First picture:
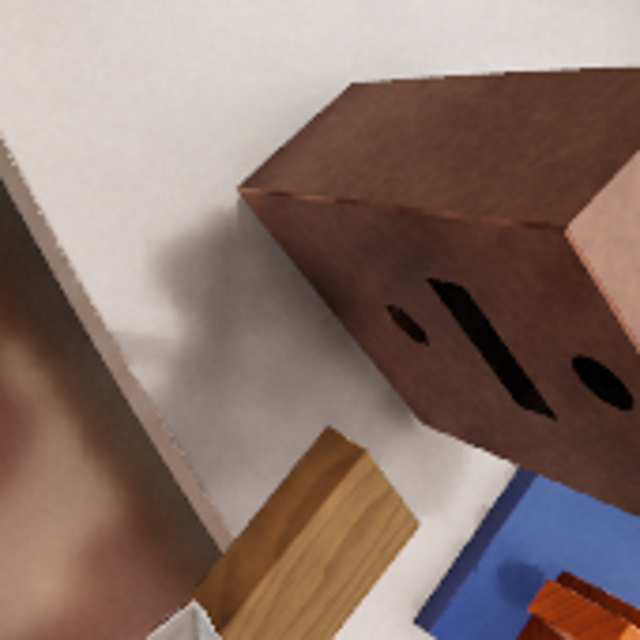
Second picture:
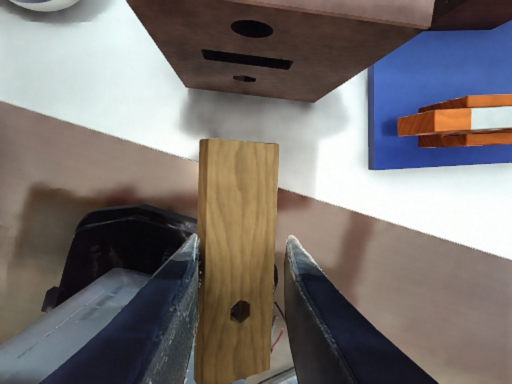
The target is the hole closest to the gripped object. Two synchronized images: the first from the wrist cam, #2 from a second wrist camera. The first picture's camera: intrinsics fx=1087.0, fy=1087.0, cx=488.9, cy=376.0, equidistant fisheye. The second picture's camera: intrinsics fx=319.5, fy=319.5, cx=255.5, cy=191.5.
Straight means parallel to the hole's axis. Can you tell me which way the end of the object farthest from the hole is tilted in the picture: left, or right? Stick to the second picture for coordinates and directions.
Right

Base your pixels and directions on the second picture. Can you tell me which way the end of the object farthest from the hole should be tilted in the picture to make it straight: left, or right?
Left

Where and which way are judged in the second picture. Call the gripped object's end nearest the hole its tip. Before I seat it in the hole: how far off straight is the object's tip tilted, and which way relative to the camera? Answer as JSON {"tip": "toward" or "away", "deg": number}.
{"tip": "away", "deg": 2}

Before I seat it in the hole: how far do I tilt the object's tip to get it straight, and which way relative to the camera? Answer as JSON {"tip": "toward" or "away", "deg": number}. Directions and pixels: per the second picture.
{"tip": "toward", "deg": 2}

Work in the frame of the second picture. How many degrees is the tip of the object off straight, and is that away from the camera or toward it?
2°, away from the camera
